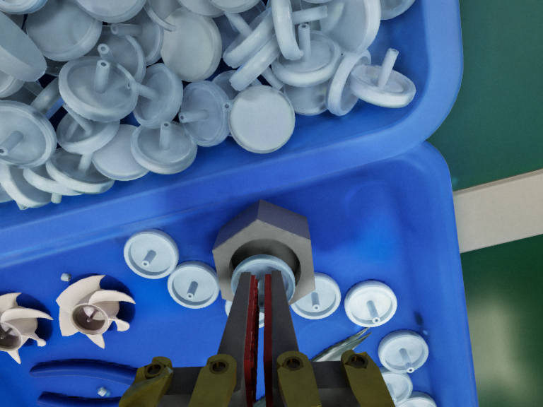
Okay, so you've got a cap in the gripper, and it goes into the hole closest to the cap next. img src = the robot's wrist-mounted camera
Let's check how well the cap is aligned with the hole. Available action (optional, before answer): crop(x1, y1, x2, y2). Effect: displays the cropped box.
crop(190, 190, 310, 310)
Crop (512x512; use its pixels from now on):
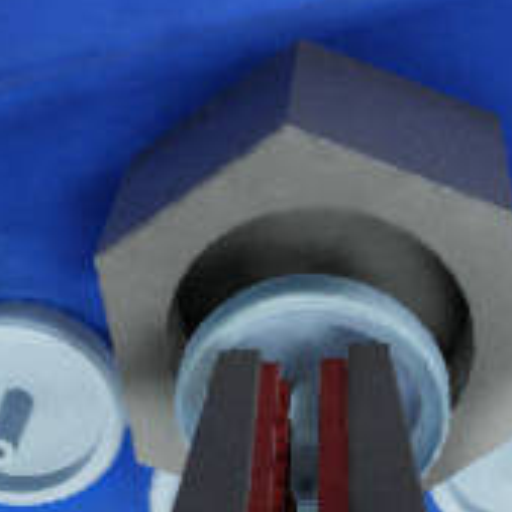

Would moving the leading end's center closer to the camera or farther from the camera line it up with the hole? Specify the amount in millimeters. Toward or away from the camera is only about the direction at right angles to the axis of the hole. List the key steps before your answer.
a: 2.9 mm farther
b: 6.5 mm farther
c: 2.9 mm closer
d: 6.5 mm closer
Leading end at (314, 382), hole at (319, 344)
Gap along the axis ≈ 3.9 mm
Pushed straight in, it lands at (315, 365)
Its miss has a component of 20.3 px farther from the camera
Scale that way ≈ 7.09 px/mm
Offset = 20.3 / 7.09 = 2.9 mm
Final answer: c

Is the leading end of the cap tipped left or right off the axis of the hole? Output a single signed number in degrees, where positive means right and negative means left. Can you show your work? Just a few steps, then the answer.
Leading end at (314, 382)
10 mm back along its center line: (310, 434)
If it were straight, that would be at (310, 430)
The difference has a component of 0.2 px left
At about 8.8 px/mm, that's 0.2 / 8.8 = 0.0 mm
Its tail end leans asin(0.0 / 10) = 0° that way
Final answer: 0

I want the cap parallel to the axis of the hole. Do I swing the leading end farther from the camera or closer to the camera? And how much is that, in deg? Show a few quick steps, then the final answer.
If it were straight, the cap would be seen about 33° from end-on
It's seen about 35° from end-on
Its tail end leans 35 - 33 = 2° farther from the camera, so its leading end points closer to the camera
Final answer: farther, 2 deg
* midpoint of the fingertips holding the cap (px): (308, 450)
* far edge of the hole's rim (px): (309, 474)
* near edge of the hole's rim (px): (330, 206)
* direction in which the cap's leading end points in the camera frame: [0.03, -0.40, 0.92]
